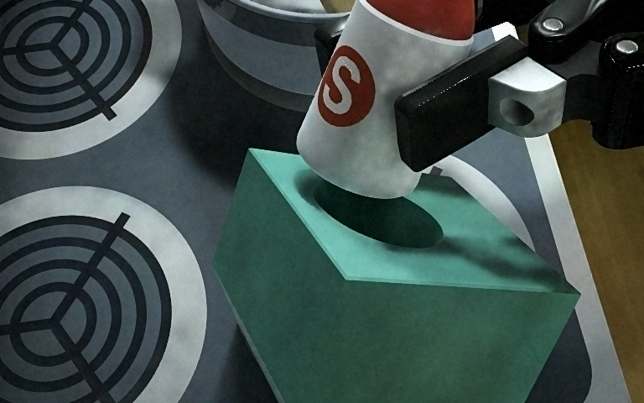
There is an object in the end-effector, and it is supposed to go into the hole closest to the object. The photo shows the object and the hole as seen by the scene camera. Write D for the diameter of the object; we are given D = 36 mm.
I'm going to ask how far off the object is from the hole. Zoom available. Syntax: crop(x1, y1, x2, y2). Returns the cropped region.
crop(130, 0, 500, 370)
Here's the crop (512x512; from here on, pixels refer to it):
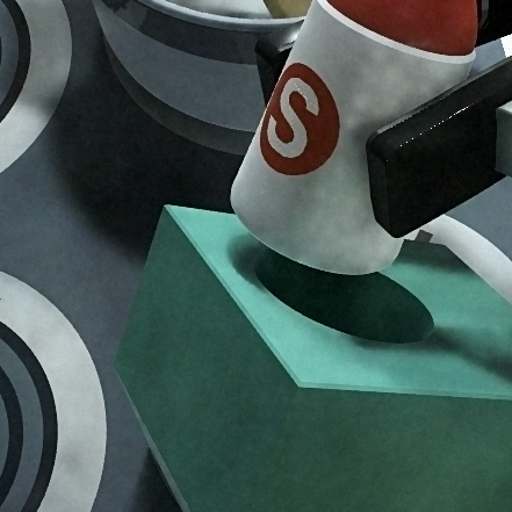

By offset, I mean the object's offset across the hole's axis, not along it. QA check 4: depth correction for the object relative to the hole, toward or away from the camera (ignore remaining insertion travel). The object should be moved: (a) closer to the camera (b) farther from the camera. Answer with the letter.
a

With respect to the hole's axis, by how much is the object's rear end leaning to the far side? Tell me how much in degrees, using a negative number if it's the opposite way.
-6

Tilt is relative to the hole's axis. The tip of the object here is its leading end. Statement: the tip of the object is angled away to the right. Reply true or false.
false
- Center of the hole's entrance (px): (344, 292)
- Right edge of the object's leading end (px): (392, 262)
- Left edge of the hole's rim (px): (254, 257)
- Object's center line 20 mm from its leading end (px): (347, 142)
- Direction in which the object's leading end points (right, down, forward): [-0.33, 0.82, 0.48]
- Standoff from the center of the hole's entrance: 9 mm
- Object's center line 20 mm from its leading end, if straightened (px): (345, 137)
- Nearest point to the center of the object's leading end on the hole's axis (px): (360, 251)
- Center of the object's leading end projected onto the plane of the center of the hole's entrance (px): (296, 269)
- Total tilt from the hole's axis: 7°
